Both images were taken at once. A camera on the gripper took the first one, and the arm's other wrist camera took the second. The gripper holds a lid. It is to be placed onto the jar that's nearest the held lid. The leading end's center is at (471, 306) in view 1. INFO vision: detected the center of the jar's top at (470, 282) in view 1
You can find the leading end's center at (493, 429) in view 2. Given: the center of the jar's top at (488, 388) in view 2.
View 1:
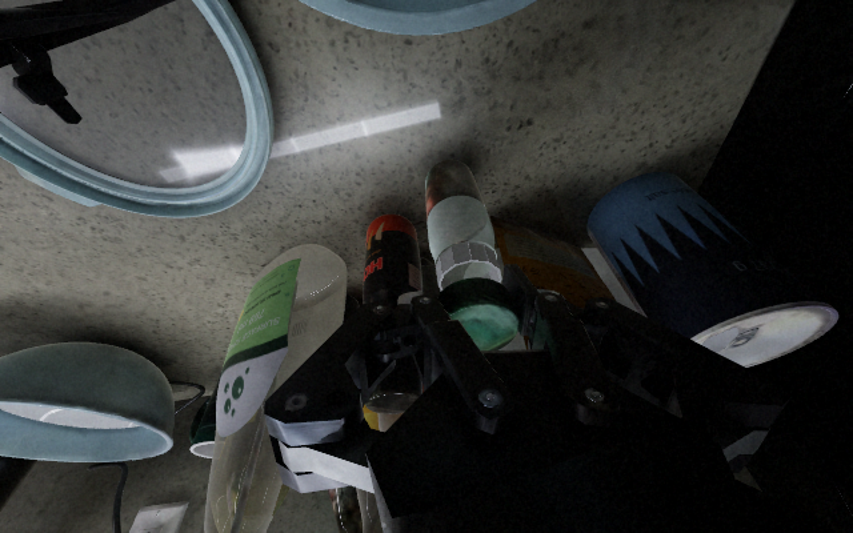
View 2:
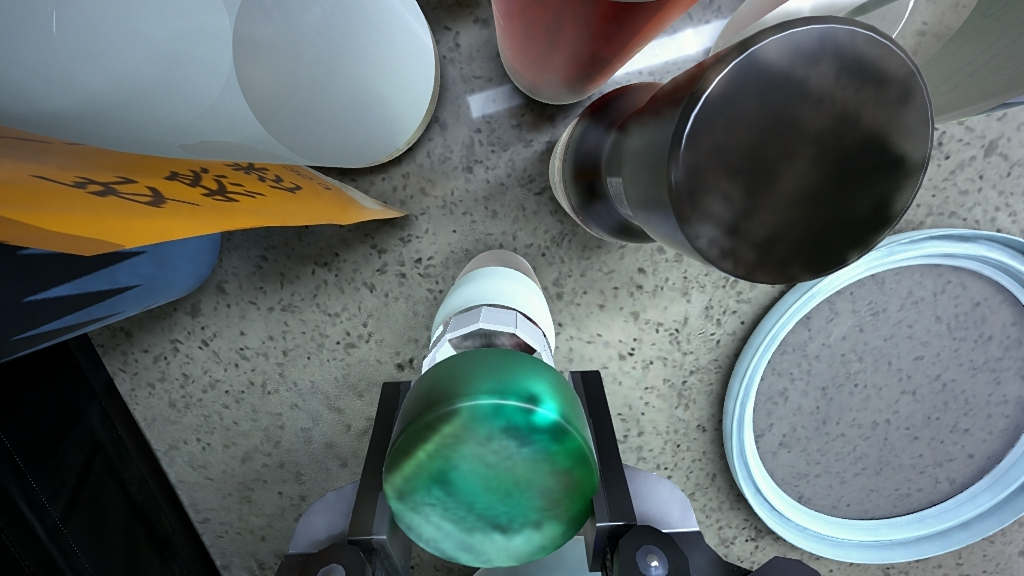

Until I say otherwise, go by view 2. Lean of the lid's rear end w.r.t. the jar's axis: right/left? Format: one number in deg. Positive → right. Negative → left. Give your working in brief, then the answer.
Leading end at (493, 429)
10 mm back along its center line: (492, 462)
If it were straight, that would be at (490, 458)
The difference has a component of 1.9 px right
At about 4.97 px/mm, that's 1.9 / 4.97 = 0.4 mm
Its rear end leans asin(0.4 / 10) = 2° that way, so its leading end points left
So: 2
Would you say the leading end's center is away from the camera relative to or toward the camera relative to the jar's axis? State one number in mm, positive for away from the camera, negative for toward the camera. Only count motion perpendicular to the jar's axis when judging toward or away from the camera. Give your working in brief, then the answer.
View 2: leading end at (493, 429), jar at (488, 388)
View 1: leading end at (471, 306), jar at (470, 282)
Let g be the gap along the axis, d the offset away from view 2's camera, and s the offset to the right in view 2
s ≈ 2.2 mm
In view 2 it looks 8.8 mm out along the axis: 0.47 g + 0.88 d - 0.02 s = 8.8
In view 1 it looks 12.5 mm out along the axis: 0.78 g - 0.58 d - 0.25 s = 12.5
Solving: g = 17.3 mm, d = 0.8 mm
So: 0.8
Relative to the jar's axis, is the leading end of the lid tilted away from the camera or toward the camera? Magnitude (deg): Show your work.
Leading end at (493, 429)
10 mm back along its center line: (492, 462)
If it were straight, that would be at (490, 458)
The difference has a component of 4.6 px away from the camera
At about 4.32 px/mm, that's 4.6 / 4.32 = 1.1 mm
Its rear end leans asin(1.1 / 10) = 6° that way, so its leading end points toward the camera
So: toward, 6 degrees
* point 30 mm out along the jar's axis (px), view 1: (480, 327)
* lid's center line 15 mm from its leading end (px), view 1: (476, 329)
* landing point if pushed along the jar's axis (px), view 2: (496, 392)
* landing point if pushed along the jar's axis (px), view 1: (466, 280)
